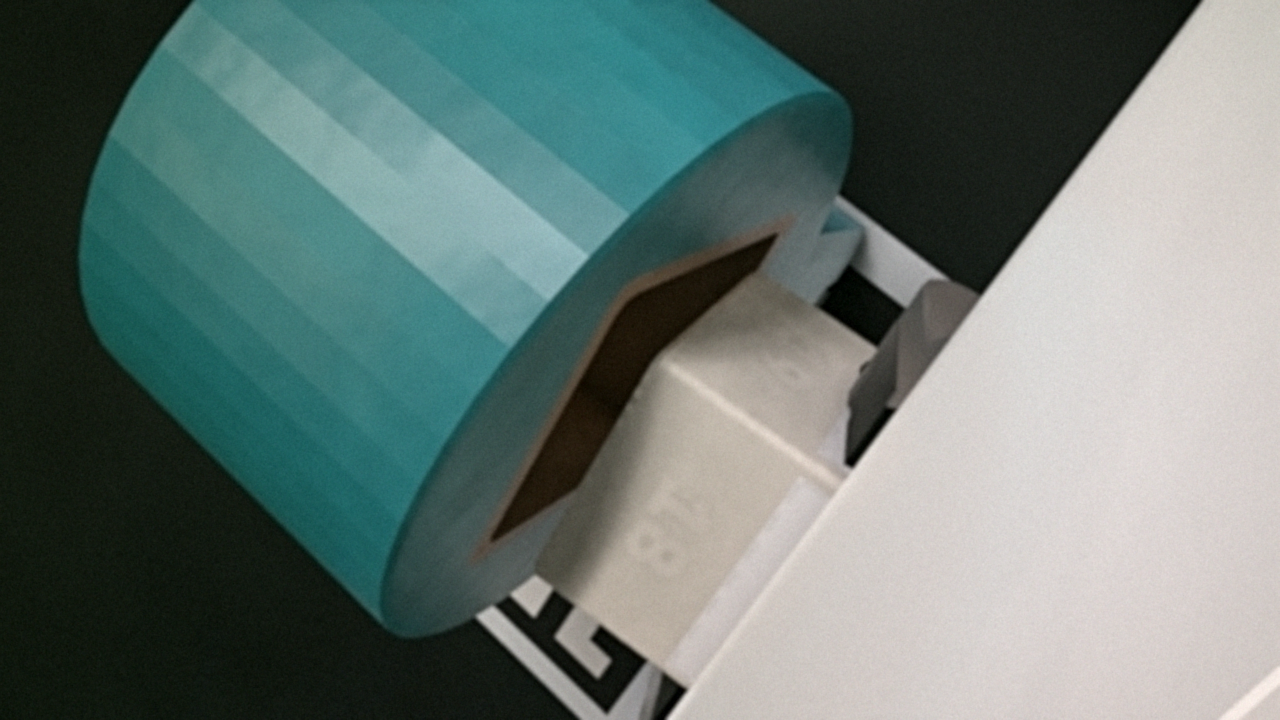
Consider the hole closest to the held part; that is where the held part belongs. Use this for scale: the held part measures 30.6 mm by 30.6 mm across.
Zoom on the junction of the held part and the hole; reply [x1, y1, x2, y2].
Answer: [400, 60, 950, 610]
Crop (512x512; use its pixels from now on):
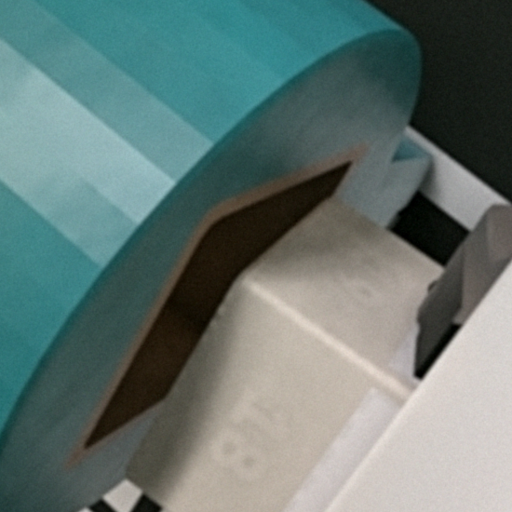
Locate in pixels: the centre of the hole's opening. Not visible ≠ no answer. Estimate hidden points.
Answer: (223, 300)
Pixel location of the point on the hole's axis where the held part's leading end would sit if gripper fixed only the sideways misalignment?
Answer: (245, 318)
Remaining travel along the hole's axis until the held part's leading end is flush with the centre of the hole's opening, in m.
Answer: 0.0035 m
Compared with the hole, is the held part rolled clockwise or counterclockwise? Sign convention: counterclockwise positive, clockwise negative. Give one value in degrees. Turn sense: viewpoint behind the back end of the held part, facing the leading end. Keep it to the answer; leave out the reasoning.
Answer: -1
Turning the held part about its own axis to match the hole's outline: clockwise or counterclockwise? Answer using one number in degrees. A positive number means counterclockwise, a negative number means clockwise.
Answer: +1
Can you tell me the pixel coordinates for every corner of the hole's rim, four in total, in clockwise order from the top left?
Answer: (209, 221), (357, 157), (232, 354), (77, 455)
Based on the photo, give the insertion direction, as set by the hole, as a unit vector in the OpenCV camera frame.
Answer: [-0.74, -0.62, 0.26]
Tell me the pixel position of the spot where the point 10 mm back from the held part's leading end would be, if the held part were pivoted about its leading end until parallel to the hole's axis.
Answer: (295, 384)
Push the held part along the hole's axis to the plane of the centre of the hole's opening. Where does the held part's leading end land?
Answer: (207, 309)
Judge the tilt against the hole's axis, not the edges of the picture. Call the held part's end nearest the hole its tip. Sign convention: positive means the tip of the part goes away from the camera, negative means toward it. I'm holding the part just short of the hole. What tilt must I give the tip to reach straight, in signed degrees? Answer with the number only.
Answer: 6
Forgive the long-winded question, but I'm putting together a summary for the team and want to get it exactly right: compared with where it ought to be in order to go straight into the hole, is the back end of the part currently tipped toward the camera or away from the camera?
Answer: Away
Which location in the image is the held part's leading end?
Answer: (230, 328)
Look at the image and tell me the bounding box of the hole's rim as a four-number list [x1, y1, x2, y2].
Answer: [77, 157, 357, 455]
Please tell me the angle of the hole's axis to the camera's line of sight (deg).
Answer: 76
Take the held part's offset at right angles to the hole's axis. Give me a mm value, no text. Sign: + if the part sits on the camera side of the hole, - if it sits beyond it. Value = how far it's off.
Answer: 2.8
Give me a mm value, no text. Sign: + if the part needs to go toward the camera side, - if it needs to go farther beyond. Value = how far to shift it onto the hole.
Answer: -2.8
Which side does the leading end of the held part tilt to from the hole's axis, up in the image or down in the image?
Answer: down
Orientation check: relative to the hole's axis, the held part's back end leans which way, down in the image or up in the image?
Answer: up
